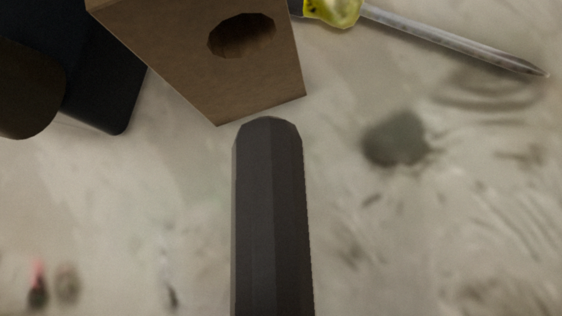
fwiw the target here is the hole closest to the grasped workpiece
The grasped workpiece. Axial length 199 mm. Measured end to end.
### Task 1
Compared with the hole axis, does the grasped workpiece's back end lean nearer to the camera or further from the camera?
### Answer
nearer
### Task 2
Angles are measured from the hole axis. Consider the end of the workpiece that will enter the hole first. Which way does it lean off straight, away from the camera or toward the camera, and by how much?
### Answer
Away from the camera, 7°
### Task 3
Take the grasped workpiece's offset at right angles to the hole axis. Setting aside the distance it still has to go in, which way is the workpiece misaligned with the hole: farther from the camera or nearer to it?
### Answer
Farther
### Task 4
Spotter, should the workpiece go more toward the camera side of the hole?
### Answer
Yes
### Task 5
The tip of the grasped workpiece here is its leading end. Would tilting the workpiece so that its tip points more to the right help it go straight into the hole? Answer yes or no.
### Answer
no
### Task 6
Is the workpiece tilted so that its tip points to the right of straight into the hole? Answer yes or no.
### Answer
yes
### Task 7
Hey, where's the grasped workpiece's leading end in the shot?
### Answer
(266, 123)
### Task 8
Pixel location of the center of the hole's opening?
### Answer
(242, 37)
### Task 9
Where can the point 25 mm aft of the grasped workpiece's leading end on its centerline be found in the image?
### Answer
(270, 194)
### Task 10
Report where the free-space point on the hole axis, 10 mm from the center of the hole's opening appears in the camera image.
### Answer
(249, 61)
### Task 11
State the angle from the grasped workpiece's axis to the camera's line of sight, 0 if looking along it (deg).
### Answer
63
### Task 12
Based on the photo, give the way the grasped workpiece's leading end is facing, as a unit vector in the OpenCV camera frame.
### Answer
[-0.05, -0.92, 0.39]
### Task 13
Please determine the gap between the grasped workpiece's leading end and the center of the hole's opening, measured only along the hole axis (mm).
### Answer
32.0
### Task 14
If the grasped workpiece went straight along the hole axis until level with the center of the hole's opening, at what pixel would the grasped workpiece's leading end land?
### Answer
(242, 45)
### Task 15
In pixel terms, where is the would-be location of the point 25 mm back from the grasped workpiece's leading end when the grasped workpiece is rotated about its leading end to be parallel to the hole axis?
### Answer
(288, 193)
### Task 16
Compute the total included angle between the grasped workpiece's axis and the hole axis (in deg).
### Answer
15
